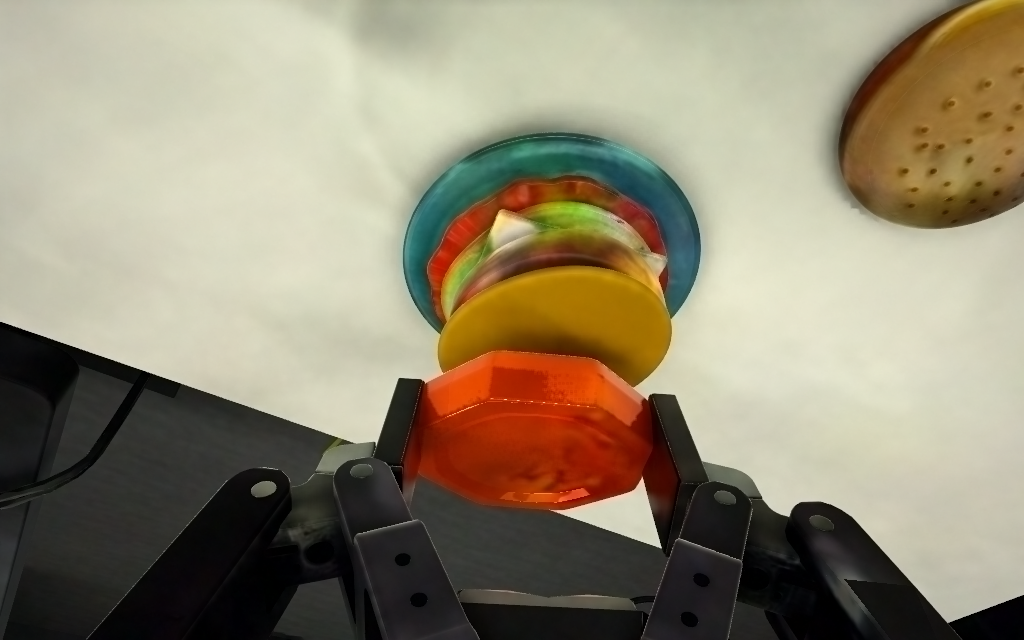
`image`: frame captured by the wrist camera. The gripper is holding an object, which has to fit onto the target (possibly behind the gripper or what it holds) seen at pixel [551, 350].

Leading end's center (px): (532, 414)
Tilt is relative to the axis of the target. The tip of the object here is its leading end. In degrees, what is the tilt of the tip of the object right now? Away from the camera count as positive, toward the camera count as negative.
-8°
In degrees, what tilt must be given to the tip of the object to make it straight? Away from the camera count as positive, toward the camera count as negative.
+8°
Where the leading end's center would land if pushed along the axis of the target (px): (532, 360)
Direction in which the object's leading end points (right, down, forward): [0.05, -0.78, 0.62]
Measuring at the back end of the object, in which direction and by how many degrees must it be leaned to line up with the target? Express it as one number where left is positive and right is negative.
-2°
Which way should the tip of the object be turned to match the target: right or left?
Left
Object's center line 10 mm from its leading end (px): (531, 446)
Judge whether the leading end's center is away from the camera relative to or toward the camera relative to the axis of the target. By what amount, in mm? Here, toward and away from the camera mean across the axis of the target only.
Away, 4.0 mm
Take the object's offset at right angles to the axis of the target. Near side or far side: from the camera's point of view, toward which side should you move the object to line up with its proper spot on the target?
Near side
